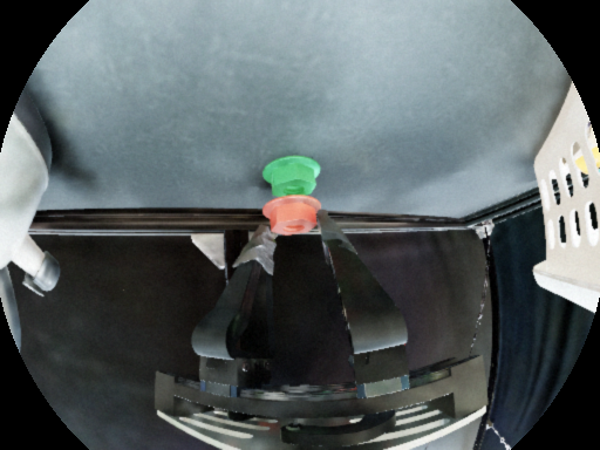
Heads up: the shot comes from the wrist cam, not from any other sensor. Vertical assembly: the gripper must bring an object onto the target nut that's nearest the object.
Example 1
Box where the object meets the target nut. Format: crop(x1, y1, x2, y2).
crop(220, 150, 340, 270)
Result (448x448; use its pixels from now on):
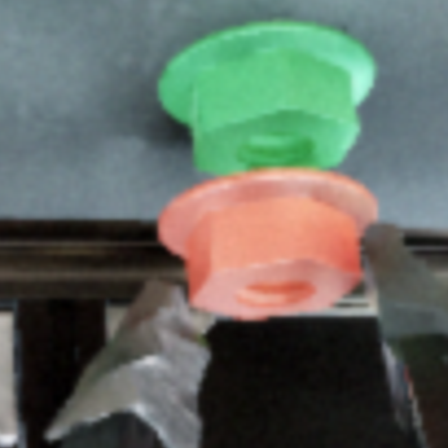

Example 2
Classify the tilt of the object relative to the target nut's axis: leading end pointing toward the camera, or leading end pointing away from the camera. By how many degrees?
5 deg away

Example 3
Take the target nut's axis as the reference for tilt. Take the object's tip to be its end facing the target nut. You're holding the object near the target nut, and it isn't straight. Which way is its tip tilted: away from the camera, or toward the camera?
away

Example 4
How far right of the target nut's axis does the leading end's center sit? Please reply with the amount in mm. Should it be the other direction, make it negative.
-2.2

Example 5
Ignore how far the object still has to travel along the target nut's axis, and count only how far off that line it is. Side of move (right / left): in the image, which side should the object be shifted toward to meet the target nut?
Right

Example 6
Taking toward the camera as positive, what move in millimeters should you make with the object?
6.4 mm

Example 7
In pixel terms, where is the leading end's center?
(267, 217)

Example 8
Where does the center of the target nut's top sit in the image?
(274, 151)

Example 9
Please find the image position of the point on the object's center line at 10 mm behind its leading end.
(273, 276)

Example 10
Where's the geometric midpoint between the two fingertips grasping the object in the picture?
(278, 266)

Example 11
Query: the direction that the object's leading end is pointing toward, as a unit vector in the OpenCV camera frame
[-0.11, -0.94, 0.33]

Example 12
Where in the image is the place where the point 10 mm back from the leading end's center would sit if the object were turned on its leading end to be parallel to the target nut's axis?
(274, 278)

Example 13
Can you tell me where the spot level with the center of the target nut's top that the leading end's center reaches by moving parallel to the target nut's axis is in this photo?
(262, 169)

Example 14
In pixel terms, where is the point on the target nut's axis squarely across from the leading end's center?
(280, 201)
